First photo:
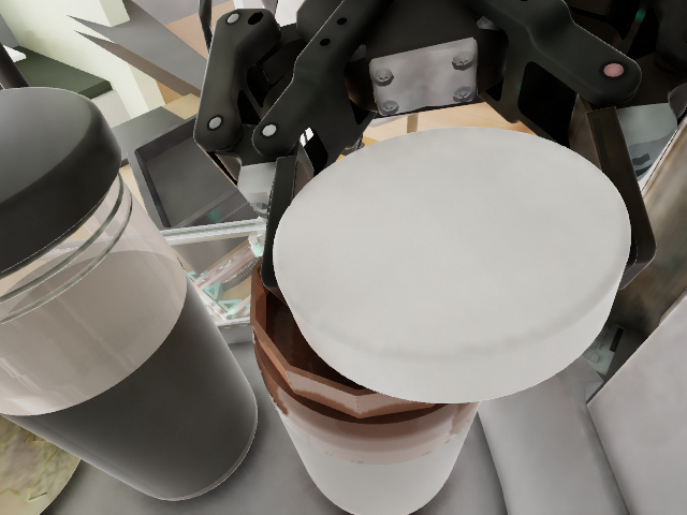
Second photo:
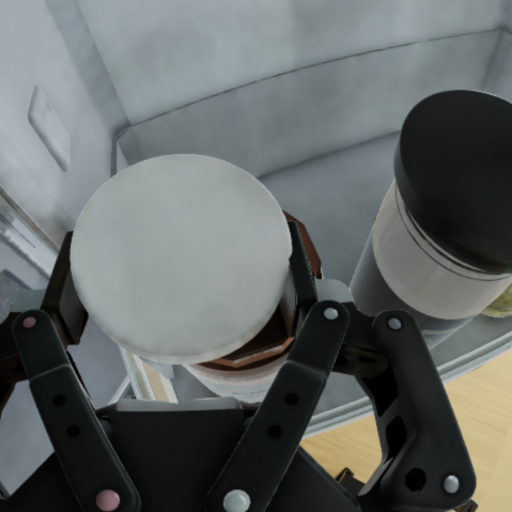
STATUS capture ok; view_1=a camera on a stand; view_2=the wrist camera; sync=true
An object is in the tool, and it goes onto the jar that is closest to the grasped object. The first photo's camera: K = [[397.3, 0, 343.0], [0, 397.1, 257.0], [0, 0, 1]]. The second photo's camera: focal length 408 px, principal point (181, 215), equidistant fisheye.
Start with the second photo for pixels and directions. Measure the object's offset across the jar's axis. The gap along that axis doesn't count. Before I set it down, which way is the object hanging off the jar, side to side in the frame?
Left
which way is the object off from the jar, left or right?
left
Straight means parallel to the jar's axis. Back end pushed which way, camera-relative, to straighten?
Away from the camera.
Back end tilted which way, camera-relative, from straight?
Toward the camera.
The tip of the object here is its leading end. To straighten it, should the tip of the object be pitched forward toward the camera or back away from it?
The tip should be pitched forward toward the camera.
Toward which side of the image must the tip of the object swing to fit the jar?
Right
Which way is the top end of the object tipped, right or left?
It's tipped right.
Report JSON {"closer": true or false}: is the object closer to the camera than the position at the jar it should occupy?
{"closer": false}
